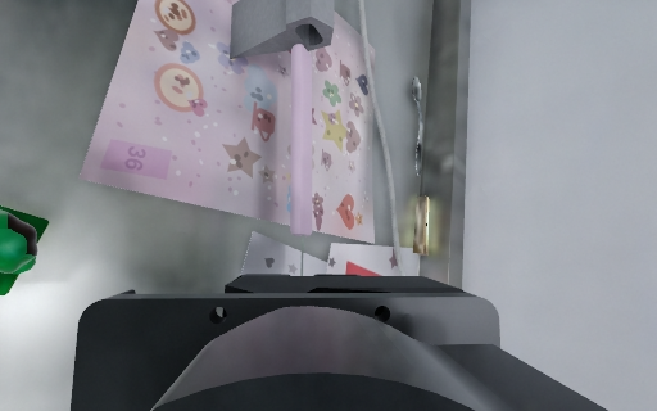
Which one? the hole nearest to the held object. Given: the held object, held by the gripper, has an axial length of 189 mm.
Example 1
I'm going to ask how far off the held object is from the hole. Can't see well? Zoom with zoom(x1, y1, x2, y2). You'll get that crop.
zoom(240, 0, 390, 150)
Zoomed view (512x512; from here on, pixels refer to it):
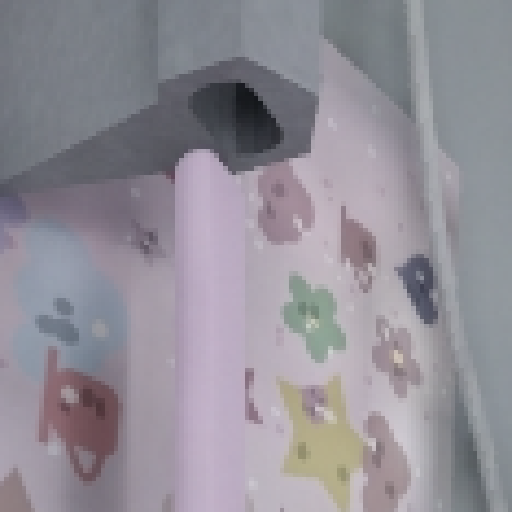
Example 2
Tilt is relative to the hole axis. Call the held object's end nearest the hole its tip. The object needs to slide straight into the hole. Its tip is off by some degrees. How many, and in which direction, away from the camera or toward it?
2 degrees, away from the camera.
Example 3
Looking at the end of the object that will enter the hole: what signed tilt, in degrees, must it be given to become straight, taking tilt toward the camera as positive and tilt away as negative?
2°
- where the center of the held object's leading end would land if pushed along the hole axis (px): (212, 128)
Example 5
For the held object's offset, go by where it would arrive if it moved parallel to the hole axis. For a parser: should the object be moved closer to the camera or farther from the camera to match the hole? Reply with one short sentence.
It should be moved closer to the camera.
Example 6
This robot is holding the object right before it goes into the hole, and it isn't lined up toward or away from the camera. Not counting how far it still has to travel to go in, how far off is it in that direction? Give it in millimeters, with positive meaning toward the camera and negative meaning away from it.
-3 mm
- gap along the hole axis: 8 mm
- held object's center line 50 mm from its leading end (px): (208, 449)
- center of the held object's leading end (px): (211, 170)
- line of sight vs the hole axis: 54 degrees
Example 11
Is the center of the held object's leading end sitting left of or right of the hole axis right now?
left
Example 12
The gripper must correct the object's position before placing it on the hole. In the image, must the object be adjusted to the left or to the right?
To the right
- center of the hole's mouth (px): (237, 120)
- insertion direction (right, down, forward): [0.00, -0.99, 0.11]
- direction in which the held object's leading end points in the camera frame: [0.00, -0.99, 0.14]
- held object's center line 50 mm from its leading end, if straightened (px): (207, 452)
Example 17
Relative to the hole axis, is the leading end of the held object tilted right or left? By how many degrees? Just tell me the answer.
0 degrees
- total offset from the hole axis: 5 mm
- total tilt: 2 degrees
